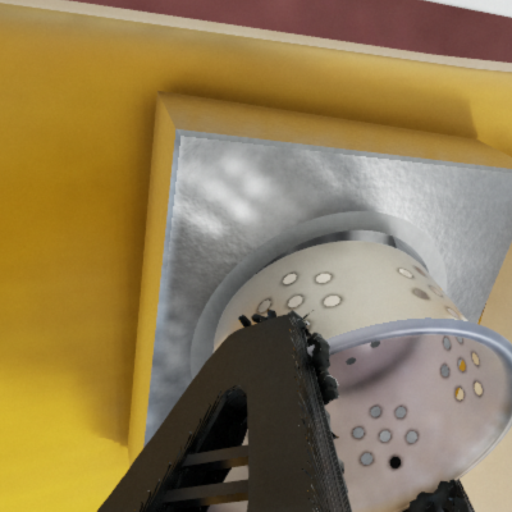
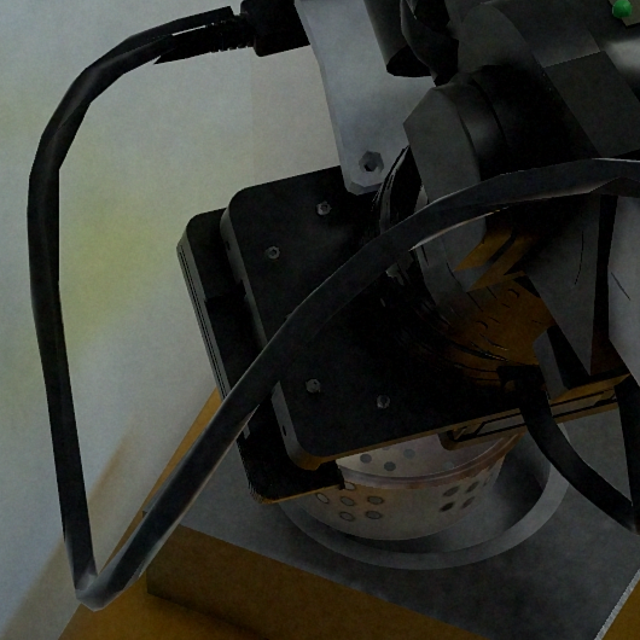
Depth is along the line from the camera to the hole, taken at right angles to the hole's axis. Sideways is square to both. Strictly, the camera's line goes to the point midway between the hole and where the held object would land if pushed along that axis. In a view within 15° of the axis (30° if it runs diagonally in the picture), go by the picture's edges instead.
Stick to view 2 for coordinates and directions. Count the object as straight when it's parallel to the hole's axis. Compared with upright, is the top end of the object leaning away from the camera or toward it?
toward

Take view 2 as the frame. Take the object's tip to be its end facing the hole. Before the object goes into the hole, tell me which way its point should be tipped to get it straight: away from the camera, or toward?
Toward

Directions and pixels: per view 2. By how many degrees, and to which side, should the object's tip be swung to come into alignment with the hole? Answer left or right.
4 degrees, right

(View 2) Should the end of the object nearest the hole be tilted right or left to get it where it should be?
right

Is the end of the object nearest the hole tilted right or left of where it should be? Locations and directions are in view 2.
left

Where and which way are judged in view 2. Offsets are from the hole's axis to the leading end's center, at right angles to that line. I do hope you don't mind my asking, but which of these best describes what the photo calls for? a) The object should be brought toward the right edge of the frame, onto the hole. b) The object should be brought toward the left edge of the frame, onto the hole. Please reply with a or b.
a

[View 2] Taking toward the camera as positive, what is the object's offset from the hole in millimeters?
1 mm

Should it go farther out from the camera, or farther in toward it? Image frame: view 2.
Farther out from the camera, 1 mm.

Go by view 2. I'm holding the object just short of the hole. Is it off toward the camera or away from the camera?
It's off toward the camera.
